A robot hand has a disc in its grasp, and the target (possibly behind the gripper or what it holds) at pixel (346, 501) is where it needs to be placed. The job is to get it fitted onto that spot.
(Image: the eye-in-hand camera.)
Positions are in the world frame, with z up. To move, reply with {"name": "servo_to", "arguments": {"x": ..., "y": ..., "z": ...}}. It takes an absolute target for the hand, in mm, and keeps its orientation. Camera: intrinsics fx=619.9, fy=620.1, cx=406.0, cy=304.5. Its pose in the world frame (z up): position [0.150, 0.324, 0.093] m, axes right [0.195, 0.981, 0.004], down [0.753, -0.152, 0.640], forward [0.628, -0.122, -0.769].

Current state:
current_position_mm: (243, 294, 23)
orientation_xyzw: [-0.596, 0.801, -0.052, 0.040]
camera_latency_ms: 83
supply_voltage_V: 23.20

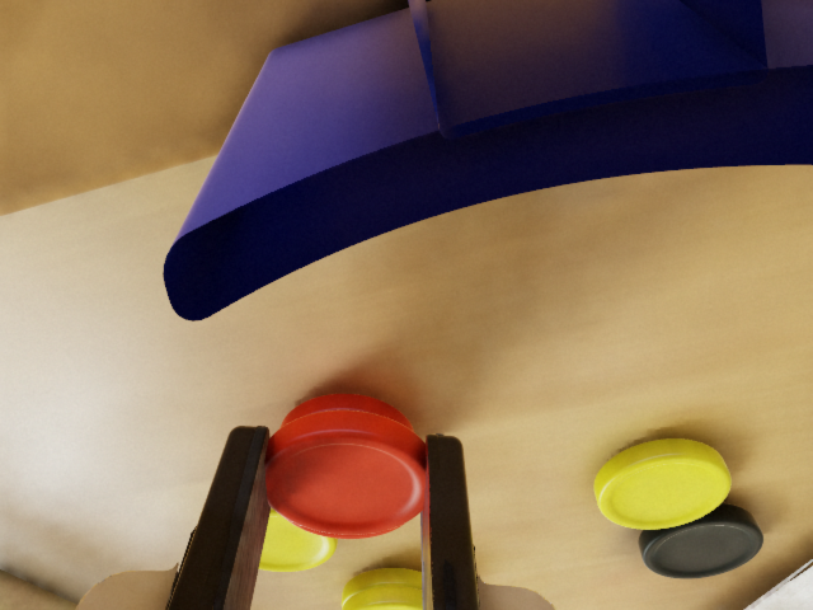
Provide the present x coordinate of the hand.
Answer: 243
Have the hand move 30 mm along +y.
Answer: {"name": "servo_to", "arguments": {"x": 243, "y": 324, "z": 23}}
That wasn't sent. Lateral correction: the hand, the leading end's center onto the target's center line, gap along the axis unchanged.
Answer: {"name": "servo_to", "arguments": {"x": 262, "y": 288, "z": 23}}
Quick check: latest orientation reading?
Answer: [-0.596, 0.801, -0.052, 0.040]
